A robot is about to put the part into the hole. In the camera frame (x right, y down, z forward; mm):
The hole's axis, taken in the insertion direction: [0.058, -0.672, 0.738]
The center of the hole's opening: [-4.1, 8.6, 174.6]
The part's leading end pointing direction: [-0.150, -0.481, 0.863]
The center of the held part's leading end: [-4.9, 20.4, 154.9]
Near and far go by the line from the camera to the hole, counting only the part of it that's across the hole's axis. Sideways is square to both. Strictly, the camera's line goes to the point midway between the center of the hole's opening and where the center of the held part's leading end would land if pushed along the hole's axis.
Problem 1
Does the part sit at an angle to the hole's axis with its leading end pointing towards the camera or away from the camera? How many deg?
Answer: Away, 14°
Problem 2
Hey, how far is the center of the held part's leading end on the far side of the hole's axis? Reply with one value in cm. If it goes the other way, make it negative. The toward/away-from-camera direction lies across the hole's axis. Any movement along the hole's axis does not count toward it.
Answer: -0.46
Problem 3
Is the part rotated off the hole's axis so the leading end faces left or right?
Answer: Left
